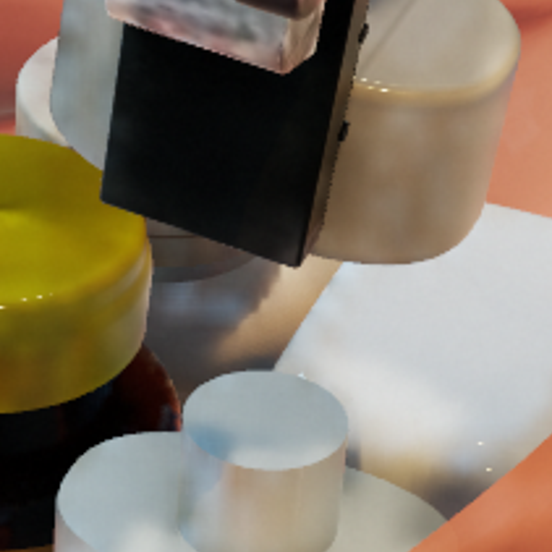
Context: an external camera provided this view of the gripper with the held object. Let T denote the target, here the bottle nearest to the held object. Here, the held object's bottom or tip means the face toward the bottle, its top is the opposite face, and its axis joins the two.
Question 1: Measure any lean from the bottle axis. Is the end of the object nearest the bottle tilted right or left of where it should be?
left
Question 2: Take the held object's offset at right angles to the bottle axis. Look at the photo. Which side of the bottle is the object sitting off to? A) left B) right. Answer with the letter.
A
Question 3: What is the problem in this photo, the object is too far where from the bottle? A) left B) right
A
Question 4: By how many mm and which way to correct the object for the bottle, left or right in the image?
2.2 mm right
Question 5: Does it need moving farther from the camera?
Yes.
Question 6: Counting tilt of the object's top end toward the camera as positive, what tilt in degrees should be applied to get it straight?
-5°
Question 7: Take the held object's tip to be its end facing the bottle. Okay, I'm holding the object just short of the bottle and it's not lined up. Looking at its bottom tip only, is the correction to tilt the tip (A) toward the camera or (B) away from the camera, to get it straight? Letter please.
A
